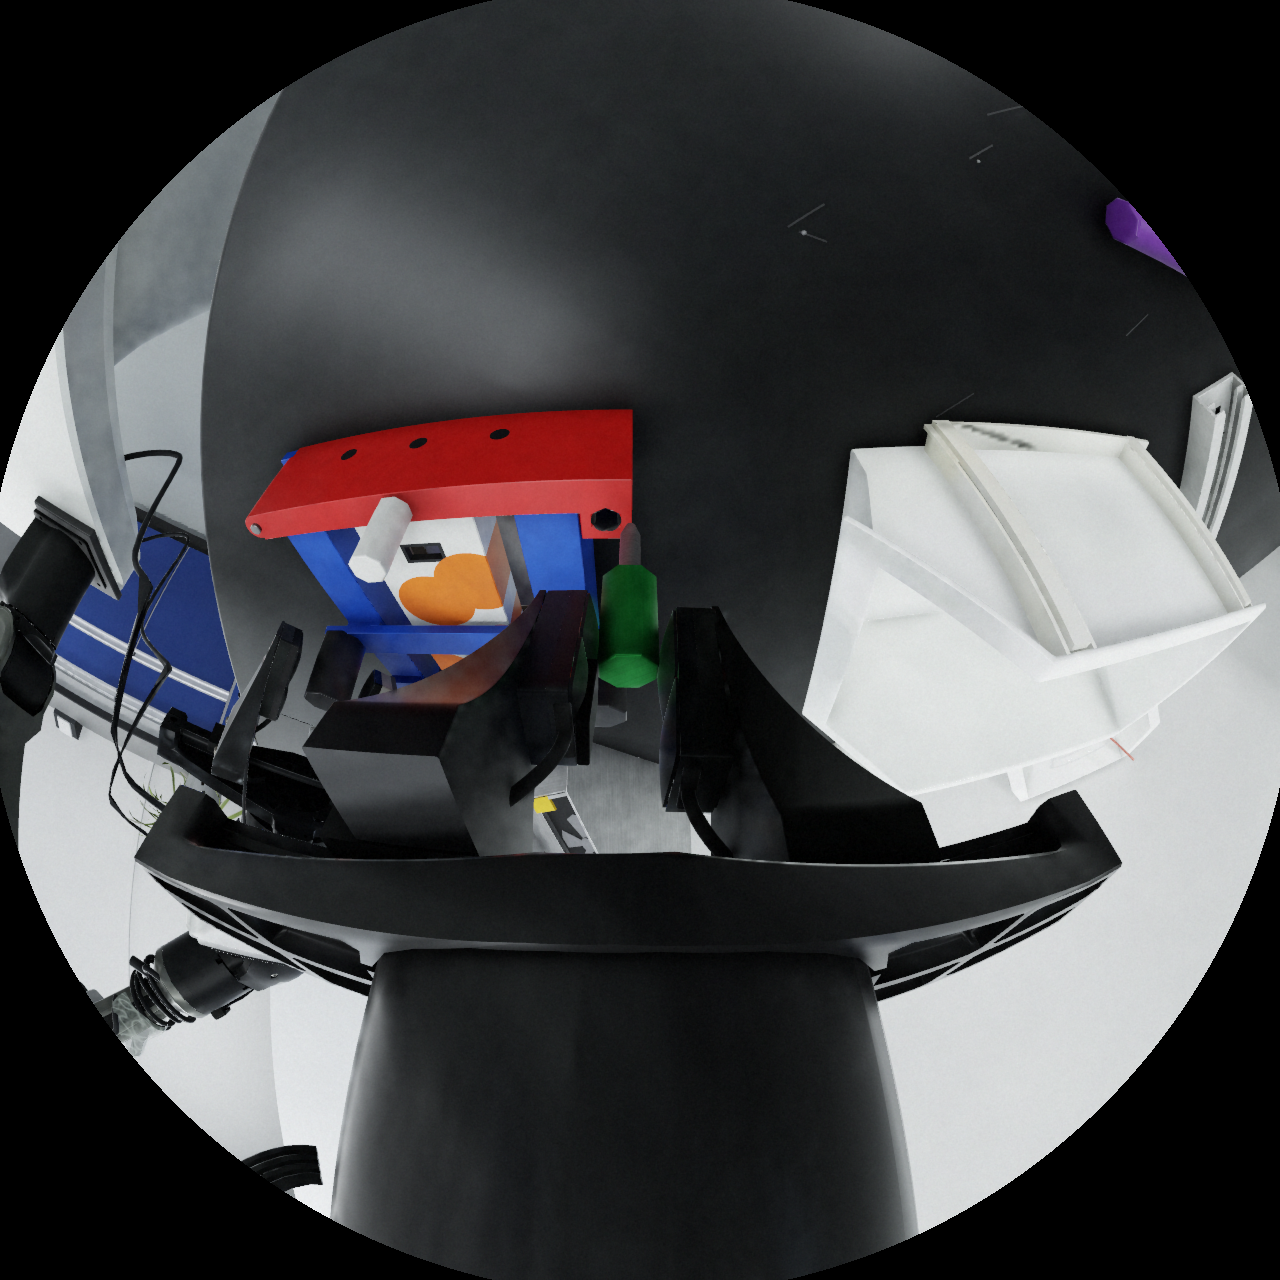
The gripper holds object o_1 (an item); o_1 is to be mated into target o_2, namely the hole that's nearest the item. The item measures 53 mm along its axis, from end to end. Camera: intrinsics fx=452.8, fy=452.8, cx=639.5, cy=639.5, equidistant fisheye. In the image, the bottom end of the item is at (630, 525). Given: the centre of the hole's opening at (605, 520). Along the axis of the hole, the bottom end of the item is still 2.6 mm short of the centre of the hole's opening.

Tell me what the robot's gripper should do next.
Tilt the item's back end 5° to the far side, pivoting on its leading end. Shift the item 0.008 m left and 0.001 m to the far side. Then guide it straight in.
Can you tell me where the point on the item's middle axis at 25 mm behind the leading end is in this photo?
(629, 584)
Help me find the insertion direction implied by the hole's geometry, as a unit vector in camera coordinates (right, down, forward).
[-0.01, -0.84, 0.54]
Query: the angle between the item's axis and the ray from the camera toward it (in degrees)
38°
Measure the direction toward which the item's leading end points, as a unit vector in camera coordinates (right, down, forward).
[0.00, -0.80, 0.60]
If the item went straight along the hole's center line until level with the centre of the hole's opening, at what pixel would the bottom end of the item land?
(630, 520)
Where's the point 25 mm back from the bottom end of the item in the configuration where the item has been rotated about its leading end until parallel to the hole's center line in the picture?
(630, 589)
